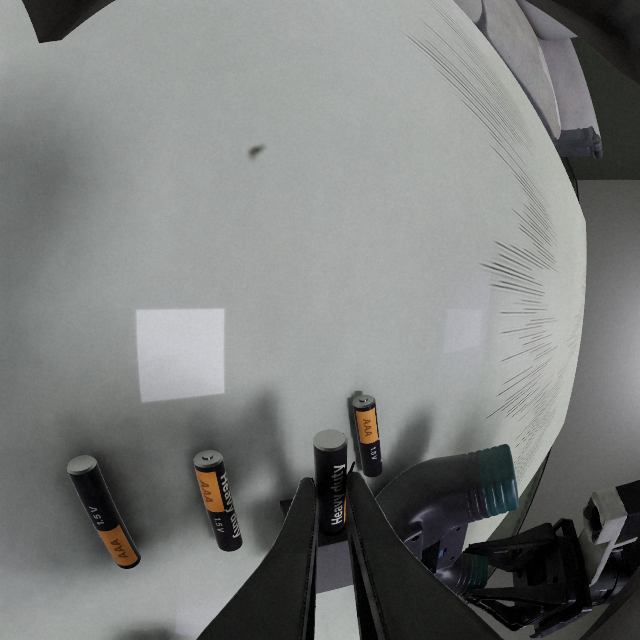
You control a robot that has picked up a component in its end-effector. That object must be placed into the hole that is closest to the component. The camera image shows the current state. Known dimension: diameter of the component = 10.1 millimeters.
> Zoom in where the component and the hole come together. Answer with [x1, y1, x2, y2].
[280, 430, 410, 560]
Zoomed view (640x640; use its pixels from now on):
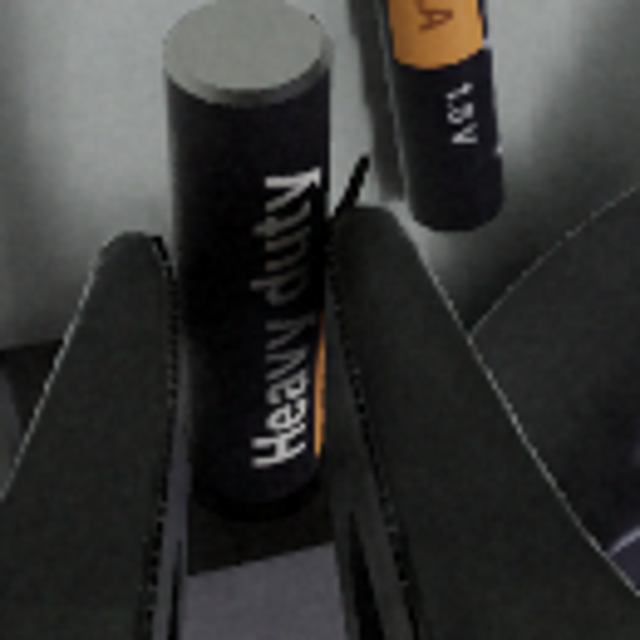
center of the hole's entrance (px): [254, 473]
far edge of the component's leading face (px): [254, 412]
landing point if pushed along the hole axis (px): [254, 471]
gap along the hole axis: 1 mm
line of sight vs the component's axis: 34°
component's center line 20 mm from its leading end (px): [251, 302]
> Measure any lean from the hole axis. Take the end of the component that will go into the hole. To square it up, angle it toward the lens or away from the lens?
Toward the lens
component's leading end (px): [254, 460]
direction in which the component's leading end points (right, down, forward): [0.03, 0.95, 0.32]
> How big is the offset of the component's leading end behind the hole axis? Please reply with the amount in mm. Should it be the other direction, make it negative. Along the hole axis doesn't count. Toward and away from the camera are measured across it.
0
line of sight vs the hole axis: 43°
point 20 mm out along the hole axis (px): [254, 286]
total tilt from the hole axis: 9°
